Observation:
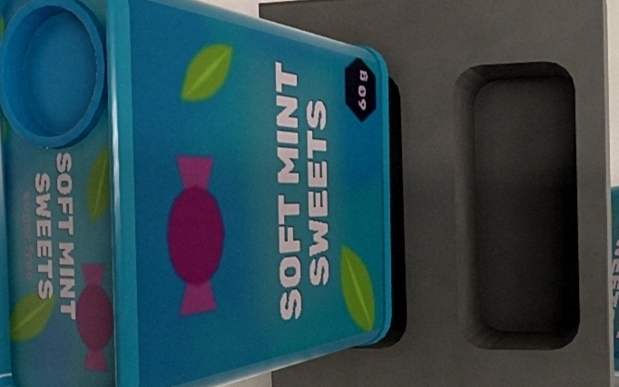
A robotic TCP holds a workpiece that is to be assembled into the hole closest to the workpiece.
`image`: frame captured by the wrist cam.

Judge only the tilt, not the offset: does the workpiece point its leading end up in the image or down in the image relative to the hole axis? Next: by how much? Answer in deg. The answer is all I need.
down, 1°
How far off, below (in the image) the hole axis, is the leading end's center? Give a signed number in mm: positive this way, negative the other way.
-4.6
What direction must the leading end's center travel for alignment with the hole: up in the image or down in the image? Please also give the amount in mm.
down, 4.6 mm
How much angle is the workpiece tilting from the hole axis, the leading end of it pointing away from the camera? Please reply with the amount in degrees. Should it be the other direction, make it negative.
-13
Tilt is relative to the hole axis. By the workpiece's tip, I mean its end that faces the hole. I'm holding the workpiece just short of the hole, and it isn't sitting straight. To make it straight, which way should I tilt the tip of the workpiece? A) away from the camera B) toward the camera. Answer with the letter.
A
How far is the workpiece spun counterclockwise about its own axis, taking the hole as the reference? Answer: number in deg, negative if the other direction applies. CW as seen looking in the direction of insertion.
-1
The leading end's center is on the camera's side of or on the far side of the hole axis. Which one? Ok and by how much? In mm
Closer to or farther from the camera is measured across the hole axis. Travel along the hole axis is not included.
camera's side, 3.9 mm
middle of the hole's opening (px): (346, 211)
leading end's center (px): (336, 196)
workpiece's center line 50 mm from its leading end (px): (222, 197)
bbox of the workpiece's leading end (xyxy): [282, 44, 392, 345]
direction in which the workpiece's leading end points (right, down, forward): [0.42, -0.04, 0.91]
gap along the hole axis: 20.1 mm
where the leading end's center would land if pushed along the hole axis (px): (357, 196)
